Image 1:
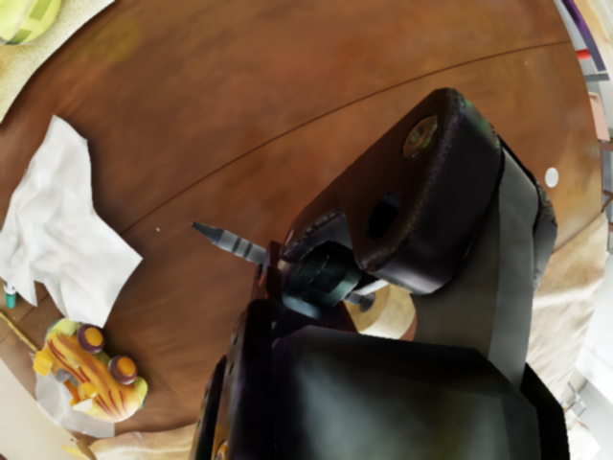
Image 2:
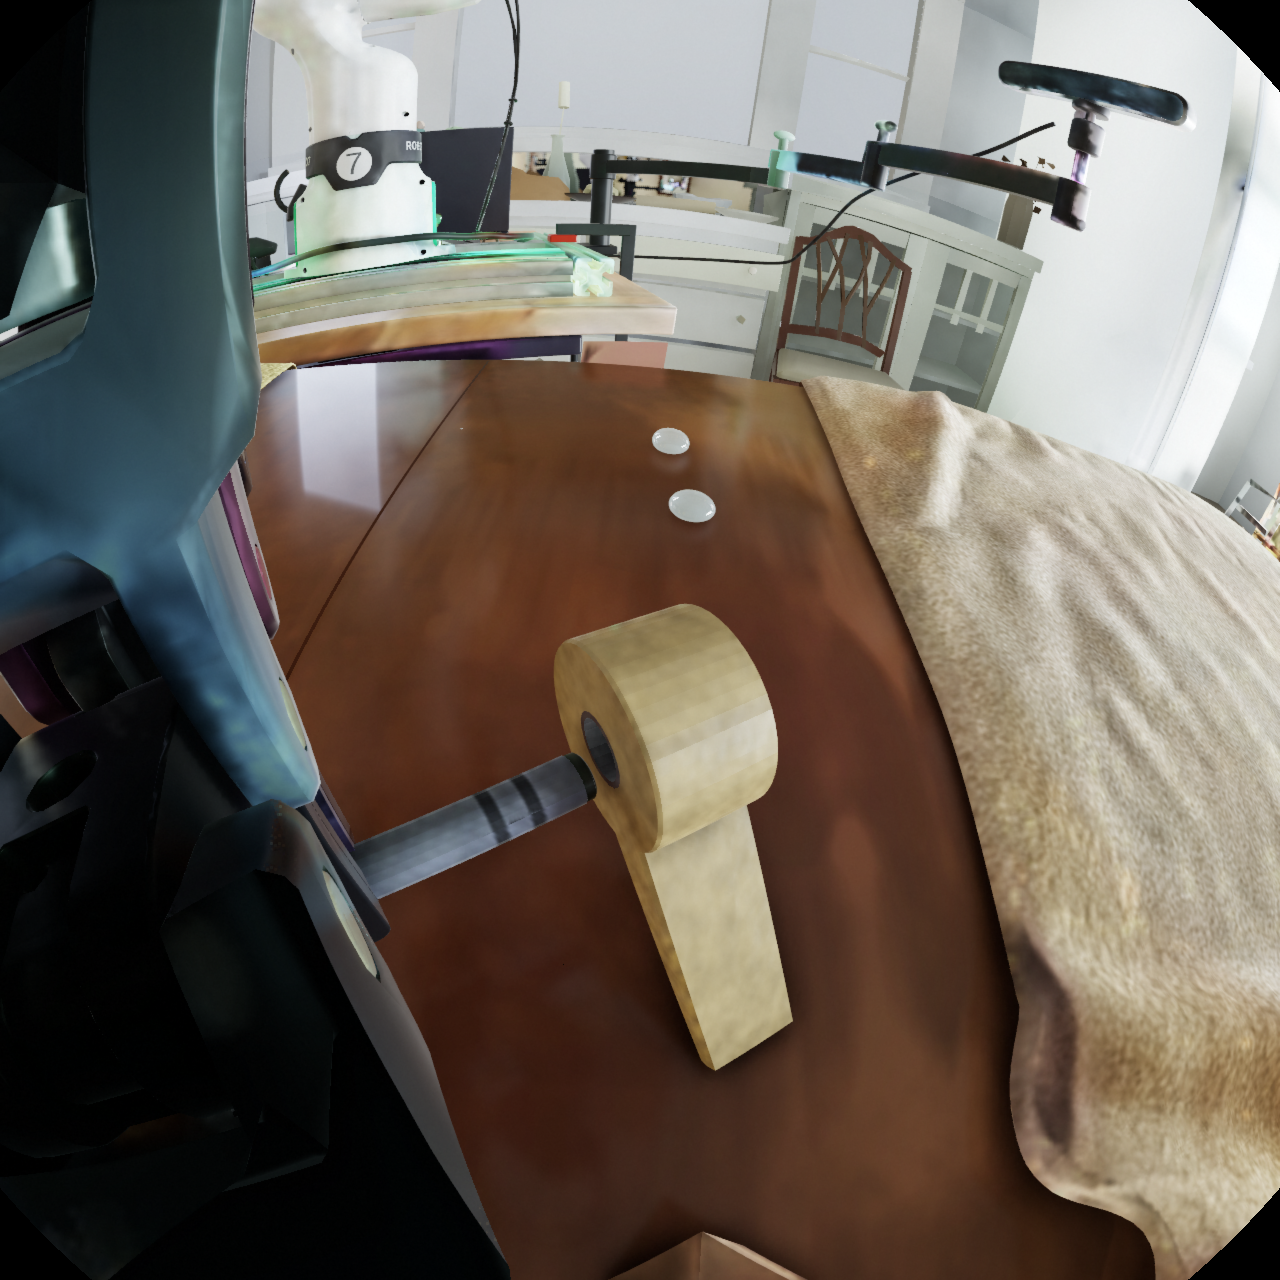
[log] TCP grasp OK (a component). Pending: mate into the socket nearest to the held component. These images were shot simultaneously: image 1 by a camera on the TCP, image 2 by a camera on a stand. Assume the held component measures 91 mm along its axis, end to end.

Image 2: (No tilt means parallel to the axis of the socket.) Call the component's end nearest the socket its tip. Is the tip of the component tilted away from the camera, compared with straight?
Yes

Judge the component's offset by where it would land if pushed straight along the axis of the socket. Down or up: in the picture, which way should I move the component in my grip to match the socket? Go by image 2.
up

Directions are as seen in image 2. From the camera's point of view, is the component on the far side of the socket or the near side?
The far side

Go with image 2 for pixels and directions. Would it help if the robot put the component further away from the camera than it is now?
No

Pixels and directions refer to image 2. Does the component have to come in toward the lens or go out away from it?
in

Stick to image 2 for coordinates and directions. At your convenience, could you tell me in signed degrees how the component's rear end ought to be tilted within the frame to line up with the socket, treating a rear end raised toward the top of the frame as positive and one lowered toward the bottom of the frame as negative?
+3.3°

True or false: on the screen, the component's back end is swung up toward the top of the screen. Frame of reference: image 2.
False
